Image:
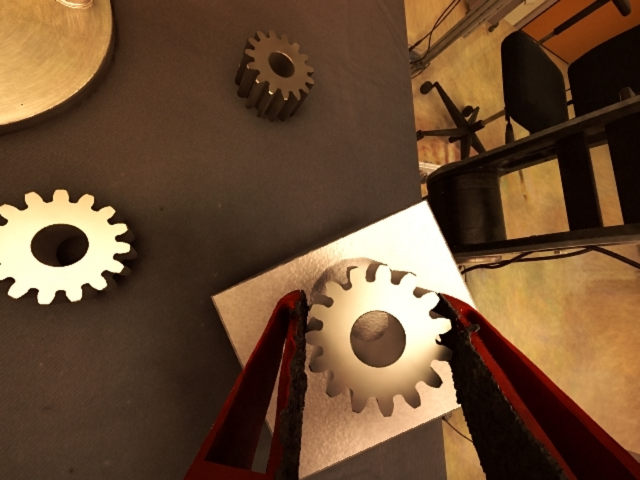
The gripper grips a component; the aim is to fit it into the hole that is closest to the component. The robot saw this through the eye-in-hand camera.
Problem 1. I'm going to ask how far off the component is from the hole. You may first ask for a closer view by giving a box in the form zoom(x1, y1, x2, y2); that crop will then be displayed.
zoom(270, 230, 500, 460)
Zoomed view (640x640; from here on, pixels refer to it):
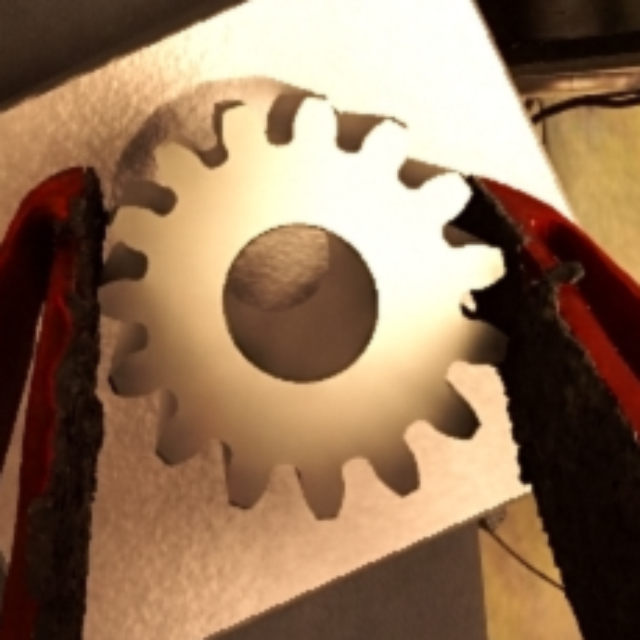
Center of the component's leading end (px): (271, 252)
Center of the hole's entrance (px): (247, 215)
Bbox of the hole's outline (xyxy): [108, 77, 386, 356]
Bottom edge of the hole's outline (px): (247, 357)
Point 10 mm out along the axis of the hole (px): (256, 230)
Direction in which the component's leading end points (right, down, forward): [0.05, 0.09, 0.99]
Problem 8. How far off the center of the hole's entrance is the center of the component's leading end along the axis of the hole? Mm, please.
Unclear when looking along the axis: about 16 to 30 mm. A look from the side would help.
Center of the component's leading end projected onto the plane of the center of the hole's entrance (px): (249, 215)
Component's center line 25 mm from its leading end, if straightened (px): (311, 318)
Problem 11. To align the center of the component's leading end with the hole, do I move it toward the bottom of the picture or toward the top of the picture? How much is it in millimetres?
0.0 mm
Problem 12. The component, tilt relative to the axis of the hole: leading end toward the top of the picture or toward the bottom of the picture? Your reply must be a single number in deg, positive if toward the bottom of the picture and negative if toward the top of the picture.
+3.7
